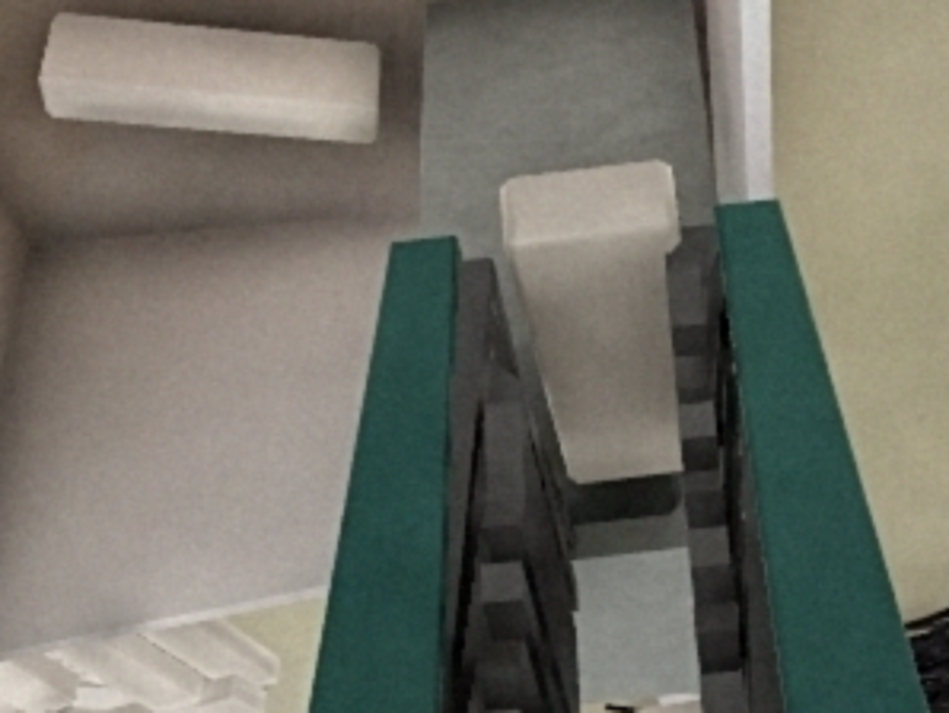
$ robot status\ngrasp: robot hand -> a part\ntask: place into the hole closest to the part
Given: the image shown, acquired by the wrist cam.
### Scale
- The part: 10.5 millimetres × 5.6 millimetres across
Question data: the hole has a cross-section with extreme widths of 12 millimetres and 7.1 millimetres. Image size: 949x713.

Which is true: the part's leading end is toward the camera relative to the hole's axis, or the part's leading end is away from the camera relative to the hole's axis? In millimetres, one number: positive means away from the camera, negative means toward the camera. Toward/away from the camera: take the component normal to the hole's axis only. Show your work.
Leading end at (633,449), hole at (604,483)
Gap along the axis ≈ 1.1 mm
Pushed straight in, it lands at (635,456)
Its miss has a component of 18.8 px away from the camera
Scale that way ≈ 10.51 px/mm
Offset = 18.8 / 10.51 = 1.8 mm
Answer: +1.8
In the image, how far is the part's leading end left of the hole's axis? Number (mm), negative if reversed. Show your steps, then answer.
Leading end at (633,449), hole at (604,483)
Gap along the axis ≈ 1.1 mm
Pushed straight in, it lands at (635,456)
Its miss has a component of 35.8 px right
Scale that way ≈ 12.48 px/mm
Offset = 35.8 / 12.48 = 2.9 mm
Answer: -2.9
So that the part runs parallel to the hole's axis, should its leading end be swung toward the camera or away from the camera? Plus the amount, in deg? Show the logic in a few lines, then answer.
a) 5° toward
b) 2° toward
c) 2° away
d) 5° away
If it were straight, the part would be seen about 33° from end-on
It's seen about 28° from end-on
Its rear end leans 33 - 28 = 5° toward the camera, so its leading end points away from the camera
Answer: a
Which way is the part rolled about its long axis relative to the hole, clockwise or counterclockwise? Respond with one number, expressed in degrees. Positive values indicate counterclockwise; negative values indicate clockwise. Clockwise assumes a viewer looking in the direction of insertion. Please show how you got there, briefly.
Across its leading end, its midline runs from (568,457) to (698,441)
Matched to the hole, that would run from (568,456) to (699,442)
So it's rolled about 1° counterclockwise
Answer: +1
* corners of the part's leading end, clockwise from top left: (565,427), (694,410), (703,472), (571,488)
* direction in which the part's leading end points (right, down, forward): [0.05, 0.45, 0.89]
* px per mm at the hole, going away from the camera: 10.6
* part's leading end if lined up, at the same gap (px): (602,476)
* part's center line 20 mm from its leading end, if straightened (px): (600,290)
